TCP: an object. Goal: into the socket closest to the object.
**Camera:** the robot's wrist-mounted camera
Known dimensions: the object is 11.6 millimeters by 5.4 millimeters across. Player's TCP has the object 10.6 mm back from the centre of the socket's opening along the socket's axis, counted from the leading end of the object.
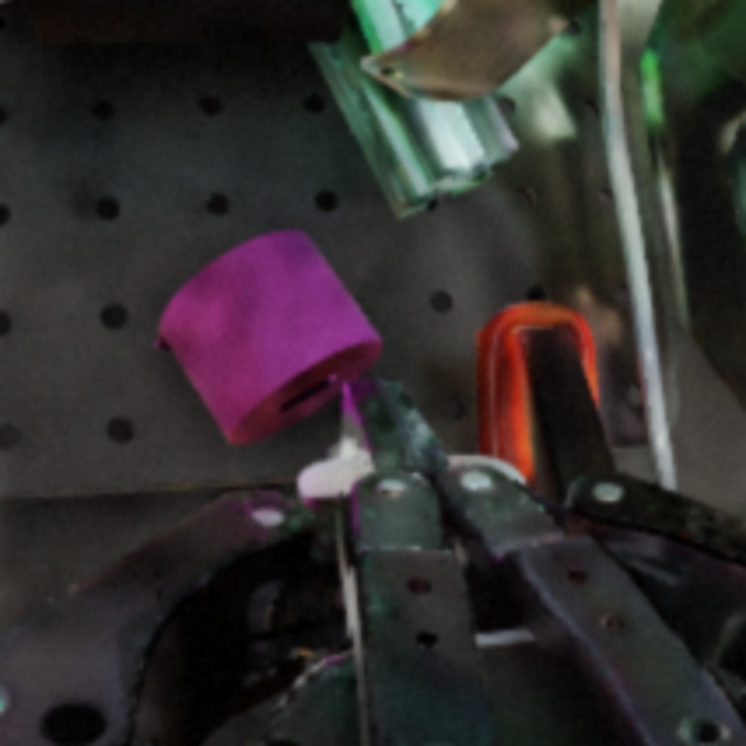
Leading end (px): (337, 441)
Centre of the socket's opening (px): (307, 394)
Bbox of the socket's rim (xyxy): [278, 372, 336, 415]
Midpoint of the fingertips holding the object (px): (367, 426)
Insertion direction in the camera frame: [-0.50, -0.81, 0.32]
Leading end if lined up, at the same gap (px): (336, 439)
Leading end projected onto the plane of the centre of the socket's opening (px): (308, 397)
